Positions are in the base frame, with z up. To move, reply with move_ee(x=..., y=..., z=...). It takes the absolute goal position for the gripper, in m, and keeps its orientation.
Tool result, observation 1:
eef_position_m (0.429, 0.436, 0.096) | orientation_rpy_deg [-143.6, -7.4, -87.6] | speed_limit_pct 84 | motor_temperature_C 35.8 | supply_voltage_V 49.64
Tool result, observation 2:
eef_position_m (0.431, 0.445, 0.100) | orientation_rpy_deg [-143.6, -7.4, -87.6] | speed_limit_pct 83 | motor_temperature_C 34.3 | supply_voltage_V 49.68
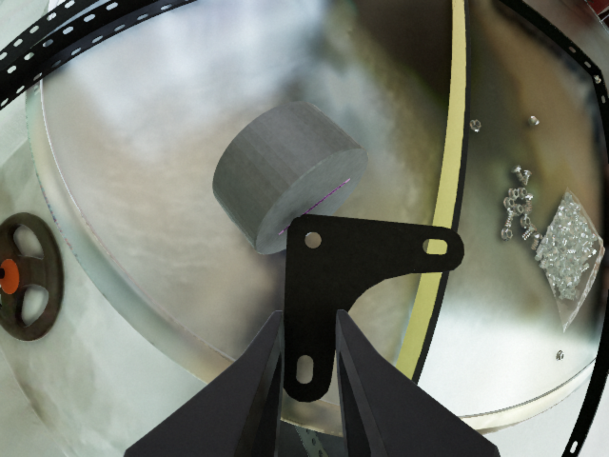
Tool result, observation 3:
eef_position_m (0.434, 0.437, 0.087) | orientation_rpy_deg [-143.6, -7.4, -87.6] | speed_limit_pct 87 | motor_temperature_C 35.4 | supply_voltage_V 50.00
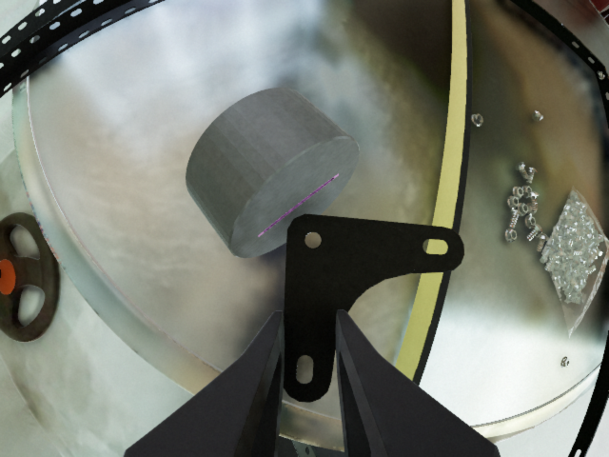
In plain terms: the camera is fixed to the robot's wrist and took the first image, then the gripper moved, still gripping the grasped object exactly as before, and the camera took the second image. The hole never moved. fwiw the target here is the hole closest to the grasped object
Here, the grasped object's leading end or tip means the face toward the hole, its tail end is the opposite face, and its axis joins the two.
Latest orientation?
[-143.6, -7.4, -87.6]

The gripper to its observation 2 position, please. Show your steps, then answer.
Now at (0.434, 0.437, 0.087)
Move by (-0.003, 0.008, 0.013)
x: 0.434 - 0.003 = 0.431
y: 0.437 + 0.008 = 0.445
z: 0.087 + 0.013 = 0.100
Answer: move_ee(x=0.431, y=0.445, z=0.100)
